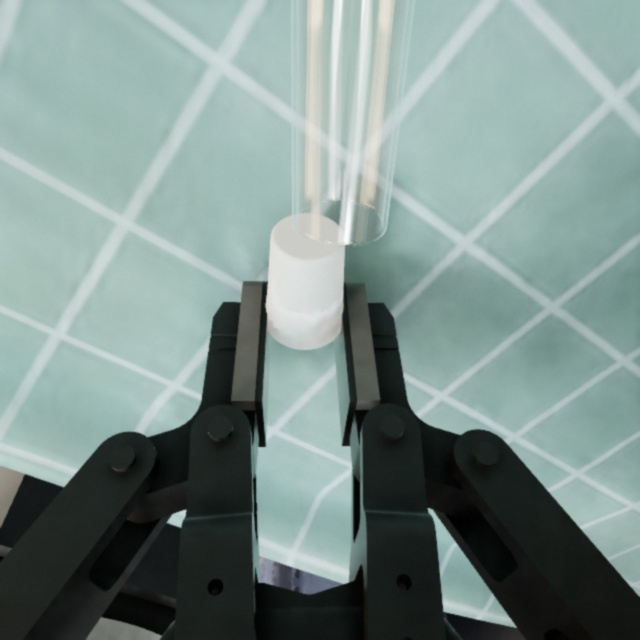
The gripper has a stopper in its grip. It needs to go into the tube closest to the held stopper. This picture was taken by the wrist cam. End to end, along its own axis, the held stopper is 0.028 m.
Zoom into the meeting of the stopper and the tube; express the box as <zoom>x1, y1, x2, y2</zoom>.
<zoom>140, 150, 390, 400</zoom>
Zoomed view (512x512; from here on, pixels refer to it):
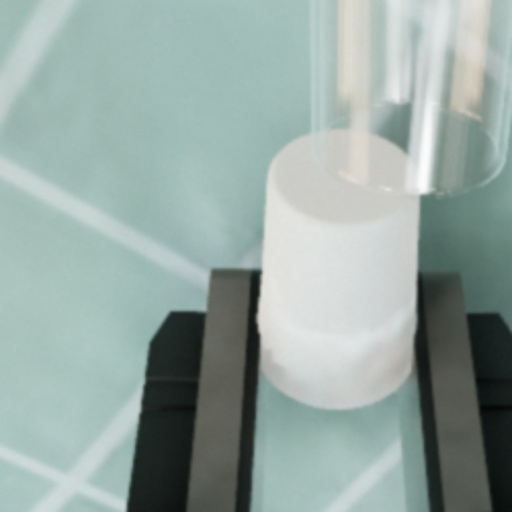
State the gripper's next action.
Swing the stopper's back end 11.2° nearer to the camera, pivoting on its leading end. Move the stopper 6.5 mm to the right. Then slide it straight in.
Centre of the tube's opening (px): (408, 149)
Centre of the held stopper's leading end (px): (344, 174)
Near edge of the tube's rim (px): (408, 196)
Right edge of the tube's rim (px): (497, 153)
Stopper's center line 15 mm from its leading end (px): (339, 274)
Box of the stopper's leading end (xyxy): [266, 125, 420, 228]
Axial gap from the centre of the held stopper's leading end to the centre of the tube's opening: 3.1 mm
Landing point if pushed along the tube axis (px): (344, 148)
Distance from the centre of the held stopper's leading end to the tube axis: 6.5 mm
